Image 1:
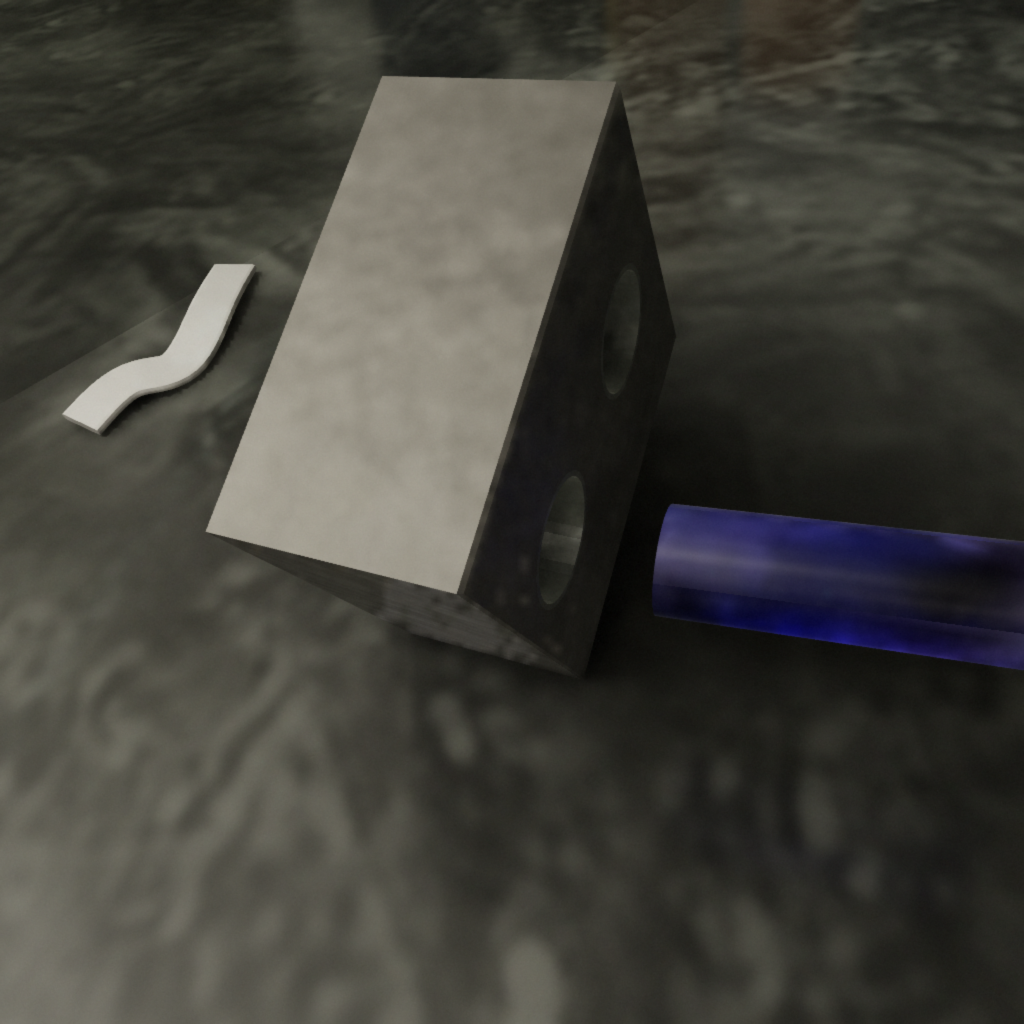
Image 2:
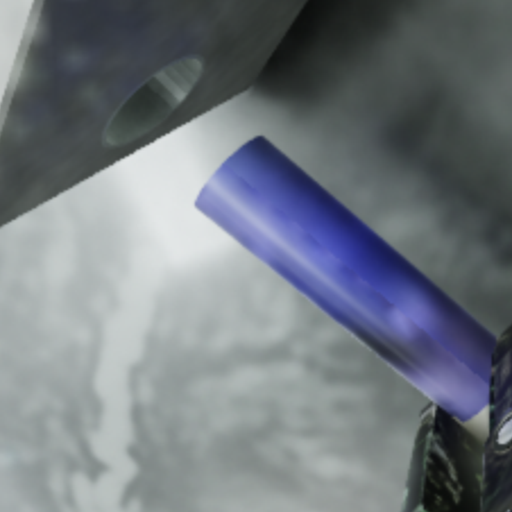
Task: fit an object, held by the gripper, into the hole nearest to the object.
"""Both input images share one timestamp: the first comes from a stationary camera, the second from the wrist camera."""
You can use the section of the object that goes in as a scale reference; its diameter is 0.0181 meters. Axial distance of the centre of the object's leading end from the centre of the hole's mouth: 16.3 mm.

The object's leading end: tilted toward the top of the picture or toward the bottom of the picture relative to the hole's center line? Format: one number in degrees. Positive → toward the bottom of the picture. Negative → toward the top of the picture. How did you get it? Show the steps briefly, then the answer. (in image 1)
Leading end at (661, 559)
50 mm back along its center line: (1022, 598)
If it were straight, that would be at (1020, 636)
The difference has a component of 38.4 px toward the top of the picture
At about 7.29 px/mm, that's 38.4 / 7.29 = 5.3 mm
Its rear end leans asin(5.3 / 50) = 6° that way, so its leading end points toward the bottom of the picture
So: 6
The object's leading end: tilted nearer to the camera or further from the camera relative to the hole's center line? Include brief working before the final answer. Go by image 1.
If it were straight, the object would be seen about 80° from end-on
It's seen about 82° from end-on
Its rear end leans 82 - 80 = 2° further from the camera, so its leading end points nearer to the camera
So: nearer
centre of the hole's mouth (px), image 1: (562, 540)
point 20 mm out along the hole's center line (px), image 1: (684, 566)
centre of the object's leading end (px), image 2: (228, 170)
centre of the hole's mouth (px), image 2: (155, 102)
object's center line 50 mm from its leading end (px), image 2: (441, 343)
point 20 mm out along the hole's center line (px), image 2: (243, 185)
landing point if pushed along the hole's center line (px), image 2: (155, 101)
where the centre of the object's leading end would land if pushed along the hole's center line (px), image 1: (563, 538)
